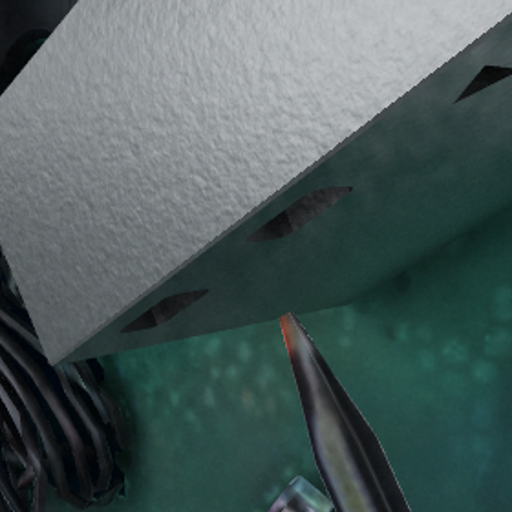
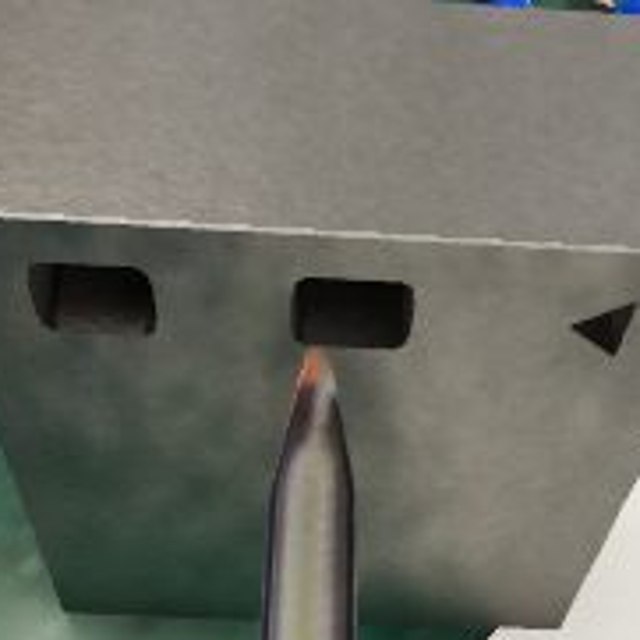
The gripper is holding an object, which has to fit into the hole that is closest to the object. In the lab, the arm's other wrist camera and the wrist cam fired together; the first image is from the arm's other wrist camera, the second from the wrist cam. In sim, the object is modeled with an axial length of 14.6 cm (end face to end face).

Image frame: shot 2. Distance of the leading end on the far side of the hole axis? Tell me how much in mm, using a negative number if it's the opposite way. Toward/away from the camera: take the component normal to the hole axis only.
-6
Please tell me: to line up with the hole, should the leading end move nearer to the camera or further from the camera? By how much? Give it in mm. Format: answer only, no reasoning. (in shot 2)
6 mm further
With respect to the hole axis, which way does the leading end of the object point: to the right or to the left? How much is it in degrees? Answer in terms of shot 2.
0 degrees
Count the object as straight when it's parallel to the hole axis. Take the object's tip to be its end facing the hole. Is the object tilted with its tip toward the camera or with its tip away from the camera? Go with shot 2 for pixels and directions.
It's tilted 2° with its tip toward the camera.
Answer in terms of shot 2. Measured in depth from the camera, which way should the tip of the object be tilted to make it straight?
Away from the camera
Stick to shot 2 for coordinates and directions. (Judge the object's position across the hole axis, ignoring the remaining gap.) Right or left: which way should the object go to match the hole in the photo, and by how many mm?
Right, 4 mm
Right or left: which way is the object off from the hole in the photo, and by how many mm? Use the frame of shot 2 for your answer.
Left, 4 mm
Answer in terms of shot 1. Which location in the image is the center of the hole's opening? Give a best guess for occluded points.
(298, 214)
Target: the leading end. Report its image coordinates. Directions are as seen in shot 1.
(285, 314)
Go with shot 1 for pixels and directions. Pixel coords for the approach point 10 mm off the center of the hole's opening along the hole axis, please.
(326, 279)
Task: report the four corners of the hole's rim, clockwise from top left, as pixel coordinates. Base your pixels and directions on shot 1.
(238, 243), (313, 188), (359, 185), (285, 238)
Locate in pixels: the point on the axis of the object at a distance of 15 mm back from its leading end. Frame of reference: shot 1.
(329, 413)
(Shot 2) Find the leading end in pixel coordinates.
(318, 352)
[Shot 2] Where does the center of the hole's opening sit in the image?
(352, 315)
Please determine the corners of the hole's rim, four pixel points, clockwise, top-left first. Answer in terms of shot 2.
(291, 276), (418, 283), (407, 350), (290, 344)
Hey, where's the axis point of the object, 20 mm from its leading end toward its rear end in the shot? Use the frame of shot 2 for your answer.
(312, 497)
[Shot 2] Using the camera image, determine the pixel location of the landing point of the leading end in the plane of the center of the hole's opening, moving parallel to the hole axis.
(320, 270)
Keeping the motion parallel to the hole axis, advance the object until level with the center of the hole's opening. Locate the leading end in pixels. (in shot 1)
(250, 232)
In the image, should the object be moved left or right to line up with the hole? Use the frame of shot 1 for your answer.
Right
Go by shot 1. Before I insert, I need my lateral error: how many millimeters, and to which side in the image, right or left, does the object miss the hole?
7 mm, left
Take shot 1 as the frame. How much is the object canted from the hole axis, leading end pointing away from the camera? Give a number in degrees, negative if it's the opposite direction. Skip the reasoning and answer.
-1
